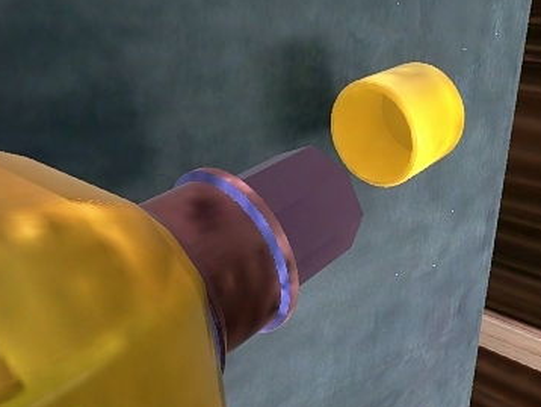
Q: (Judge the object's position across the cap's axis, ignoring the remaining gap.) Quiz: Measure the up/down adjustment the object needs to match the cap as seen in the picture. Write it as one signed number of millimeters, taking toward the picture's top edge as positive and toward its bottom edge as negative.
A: +7.3 mm

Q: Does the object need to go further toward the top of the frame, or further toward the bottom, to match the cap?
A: Further toward the top

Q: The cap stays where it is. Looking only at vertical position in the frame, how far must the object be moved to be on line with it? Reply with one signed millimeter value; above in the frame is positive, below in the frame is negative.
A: +7.3 mm

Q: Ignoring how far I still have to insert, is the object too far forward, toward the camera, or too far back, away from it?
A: It's too far forward.

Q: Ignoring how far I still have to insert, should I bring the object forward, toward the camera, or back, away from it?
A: I should bring it back.
